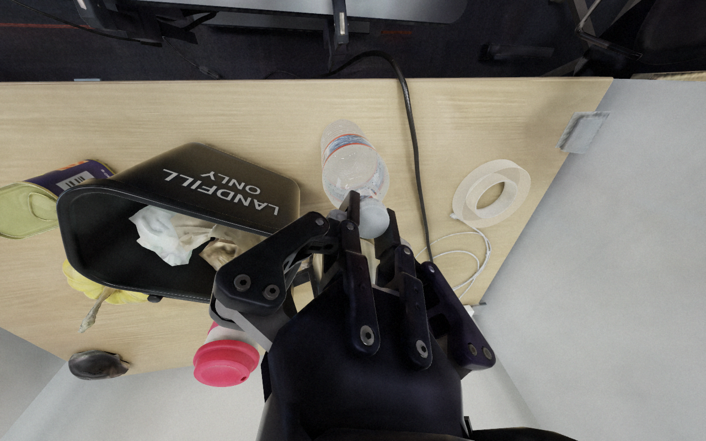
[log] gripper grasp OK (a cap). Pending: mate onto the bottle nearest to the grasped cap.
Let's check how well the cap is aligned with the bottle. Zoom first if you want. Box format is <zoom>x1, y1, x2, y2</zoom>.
<zoom>310, 170, 410, 270</zoom>
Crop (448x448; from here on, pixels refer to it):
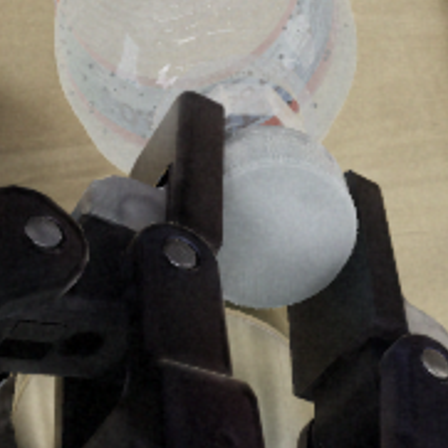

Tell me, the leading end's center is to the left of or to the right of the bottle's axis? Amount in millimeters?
right, 0.1 mm

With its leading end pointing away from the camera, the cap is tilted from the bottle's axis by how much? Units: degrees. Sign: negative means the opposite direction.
7.9

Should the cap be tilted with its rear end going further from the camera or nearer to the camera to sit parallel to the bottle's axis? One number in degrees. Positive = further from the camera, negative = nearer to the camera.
7.9

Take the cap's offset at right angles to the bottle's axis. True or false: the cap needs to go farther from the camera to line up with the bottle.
False

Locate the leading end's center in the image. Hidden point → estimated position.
[260, 203]

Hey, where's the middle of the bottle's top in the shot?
[245, 162]

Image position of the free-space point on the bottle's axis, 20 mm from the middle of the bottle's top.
[268, 227]

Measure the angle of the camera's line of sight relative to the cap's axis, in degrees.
28.5°

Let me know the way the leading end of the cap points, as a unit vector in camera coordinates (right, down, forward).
[-0.09, -0.47, 0.88]

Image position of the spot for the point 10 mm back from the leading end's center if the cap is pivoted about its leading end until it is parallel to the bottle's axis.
[273, 238]

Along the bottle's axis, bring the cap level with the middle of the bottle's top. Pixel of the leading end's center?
[248, 169]

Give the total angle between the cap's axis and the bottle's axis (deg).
7.9°

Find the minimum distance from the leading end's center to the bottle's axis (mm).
1.7 mm
